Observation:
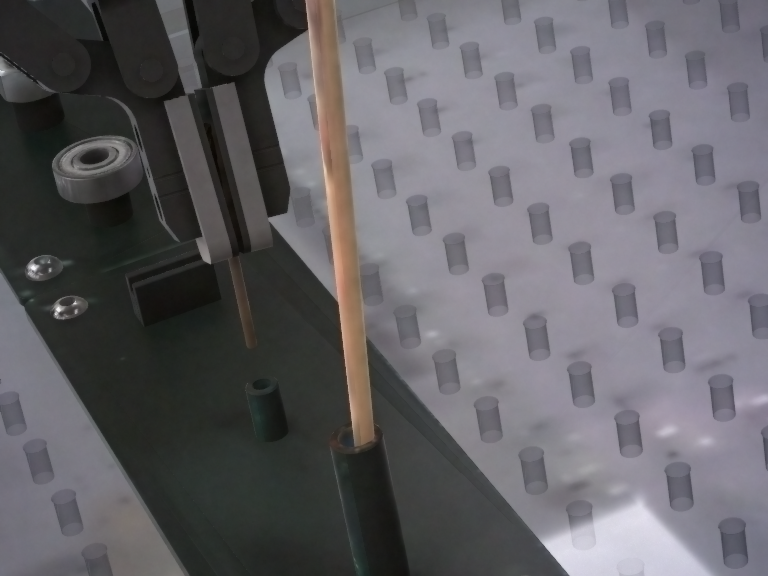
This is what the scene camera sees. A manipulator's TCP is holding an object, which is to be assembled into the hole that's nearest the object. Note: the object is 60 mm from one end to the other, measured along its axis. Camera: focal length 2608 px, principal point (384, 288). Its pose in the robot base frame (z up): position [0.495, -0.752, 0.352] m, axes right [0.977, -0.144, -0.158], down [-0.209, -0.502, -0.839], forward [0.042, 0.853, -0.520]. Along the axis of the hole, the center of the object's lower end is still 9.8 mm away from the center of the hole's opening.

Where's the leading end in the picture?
(252, 346)
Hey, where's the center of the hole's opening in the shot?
(261, 384)
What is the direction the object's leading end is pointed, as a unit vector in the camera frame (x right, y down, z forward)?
[0.15, 0.84, 0.53]
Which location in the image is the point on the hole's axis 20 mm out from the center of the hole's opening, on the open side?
(245, 313)
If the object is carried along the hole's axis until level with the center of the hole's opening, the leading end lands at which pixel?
(259, 380)
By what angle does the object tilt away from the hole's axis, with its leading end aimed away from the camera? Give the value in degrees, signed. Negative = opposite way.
1
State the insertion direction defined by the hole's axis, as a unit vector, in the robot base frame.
[0.00, 0.00, -1.00]
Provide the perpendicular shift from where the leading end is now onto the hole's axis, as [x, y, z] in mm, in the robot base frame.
[0.3, -1.6, 0.0]
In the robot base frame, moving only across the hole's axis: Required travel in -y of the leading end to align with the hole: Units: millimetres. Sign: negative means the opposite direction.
1.6
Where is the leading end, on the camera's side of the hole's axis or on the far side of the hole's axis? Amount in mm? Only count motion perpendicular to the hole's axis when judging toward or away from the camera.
1.6 mm to the far side
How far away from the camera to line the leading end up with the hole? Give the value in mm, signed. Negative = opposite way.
-1.6
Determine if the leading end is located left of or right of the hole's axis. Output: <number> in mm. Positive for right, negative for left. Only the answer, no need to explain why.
-0.2
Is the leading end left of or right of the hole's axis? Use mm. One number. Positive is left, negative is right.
0.2
